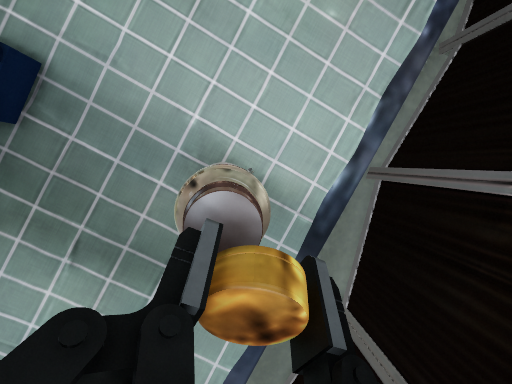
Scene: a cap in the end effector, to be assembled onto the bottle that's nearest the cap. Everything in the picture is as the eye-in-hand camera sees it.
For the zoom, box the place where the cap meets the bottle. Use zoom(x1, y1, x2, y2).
zoom(130, 100, 350, 320)
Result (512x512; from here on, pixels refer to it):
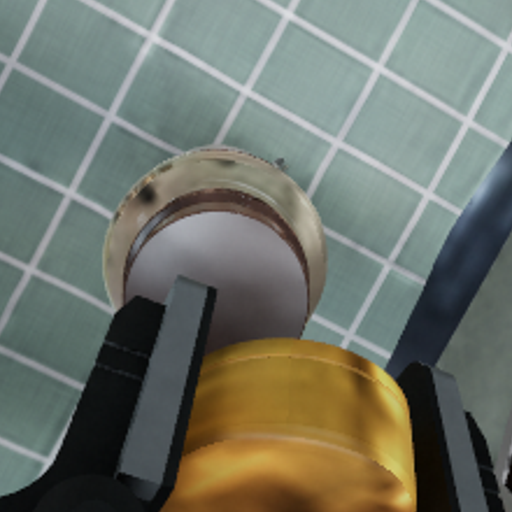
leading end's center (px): (288, 417)
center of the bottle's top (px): (217, 302)
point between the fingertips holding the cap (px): (296, 380)
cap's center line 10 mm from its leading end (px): (285, 473)
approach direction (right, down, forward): [-0.11, -0.11, 0.99]
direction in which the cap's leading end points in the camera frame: [0.05, -0.60, 0.80]
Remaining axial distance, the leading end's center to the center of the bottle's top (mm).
Can't tell exactly when looking along the axis: probably 10 to 22 mm. A side view would help.
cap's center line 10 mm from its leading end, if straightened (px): (295, 446)
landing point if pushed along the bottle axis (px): (281, 386)
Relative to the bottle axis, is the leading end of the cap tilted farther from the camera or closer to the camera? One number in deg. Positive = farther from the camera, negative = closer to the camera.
-30
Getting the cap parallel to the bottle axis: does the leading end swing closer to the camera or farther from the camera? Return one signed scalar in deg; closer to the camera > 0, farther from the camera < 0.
-30
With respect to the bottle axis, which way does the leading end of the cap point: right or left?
right
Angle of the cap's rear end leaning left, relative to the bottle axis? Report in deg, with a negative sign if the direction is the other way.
12
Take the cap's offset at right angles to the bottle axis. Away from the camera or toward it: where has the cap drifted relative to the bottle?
Away from it
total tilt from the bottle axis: 32°
